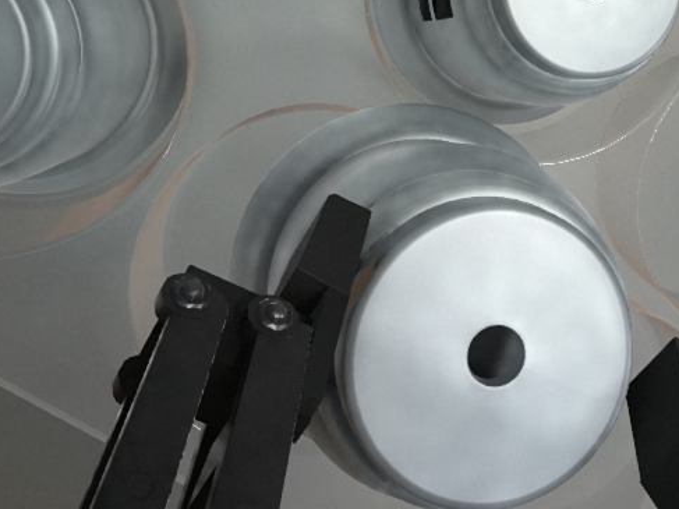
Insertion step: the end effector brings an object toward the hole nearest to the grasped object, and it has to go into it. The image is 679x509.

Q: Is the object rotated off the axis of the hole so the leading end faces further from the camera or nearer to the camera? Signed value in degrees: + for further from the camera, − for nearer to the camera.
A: 9
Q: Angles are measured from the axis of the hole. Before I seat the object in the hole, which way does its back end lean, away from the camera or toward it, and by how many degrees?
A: Toward the camera, by 9 degrees.
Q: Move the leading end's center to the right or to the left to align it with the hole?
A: left
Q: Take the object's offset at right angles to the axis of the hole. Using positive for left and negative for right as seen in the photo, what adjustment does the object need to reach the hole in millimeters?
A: +23.8 mm
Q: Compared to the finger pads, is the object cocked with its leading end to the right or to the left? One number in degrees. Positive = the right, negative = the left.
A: 0
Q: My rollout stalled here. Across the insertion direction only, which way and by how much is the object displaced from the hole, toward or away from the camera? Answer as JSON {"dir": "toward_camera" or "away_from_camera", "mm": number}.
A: {"dir": "toward_camera", "mm": 1.6}
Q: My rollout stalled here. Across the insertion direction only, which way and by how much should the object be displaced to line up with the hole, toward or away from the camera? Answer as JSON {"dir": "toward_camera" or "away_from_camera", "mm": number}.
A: {"dir": "away_from_camera", "mm": 1.6}
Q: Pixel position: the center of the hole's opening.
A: [320, 286]
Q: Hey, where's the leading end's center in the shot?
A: [410, 276]
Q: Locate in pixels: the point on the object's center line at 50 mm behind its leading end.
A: [452, 315]
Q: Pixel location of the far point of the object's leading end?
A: [459, 442]
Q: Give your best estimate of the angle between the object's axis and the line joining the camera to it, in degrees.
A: 13 deg
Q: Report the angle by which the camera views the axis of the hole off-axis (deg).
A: 19 deg
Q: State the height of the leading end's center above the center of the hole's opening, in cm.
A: 1.98 cm
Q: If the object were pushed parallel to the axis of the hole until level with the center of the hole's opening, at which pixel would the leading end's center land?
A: [399, 254]
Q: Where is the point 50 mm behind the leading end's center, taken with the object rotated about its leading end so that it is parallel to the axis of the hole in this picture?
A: [448, 356]
